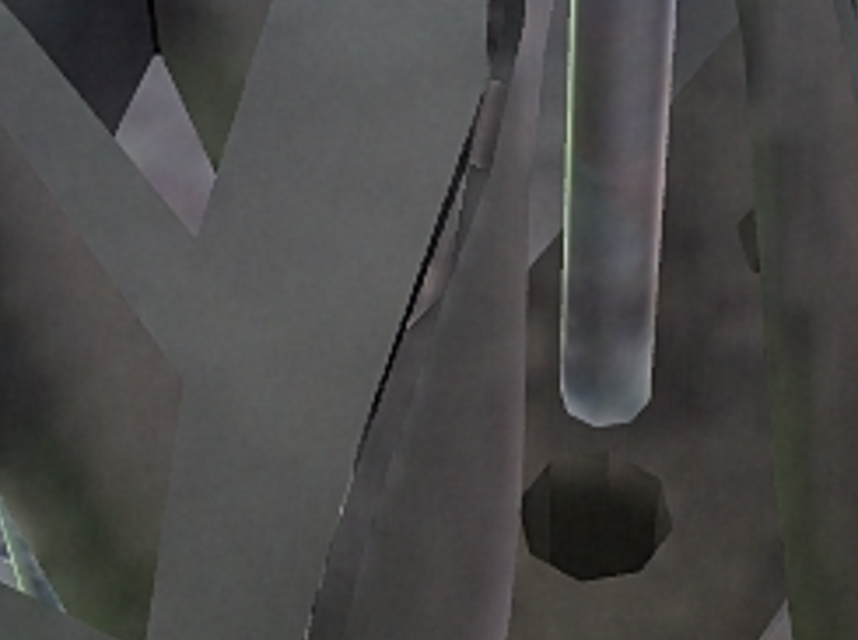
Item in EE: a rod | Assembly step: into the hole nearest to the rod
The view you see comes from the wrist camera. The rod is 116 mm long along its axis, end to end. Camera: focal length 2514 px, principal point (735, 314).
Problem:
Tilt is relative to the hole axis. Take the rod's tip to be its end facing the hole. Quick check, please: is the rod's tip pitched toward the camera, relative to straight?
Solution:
Yes

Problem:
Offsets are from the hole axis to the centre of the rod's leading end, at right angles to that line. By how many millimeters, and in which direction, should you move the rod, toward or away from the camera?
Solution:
6.8 mm toward the camera
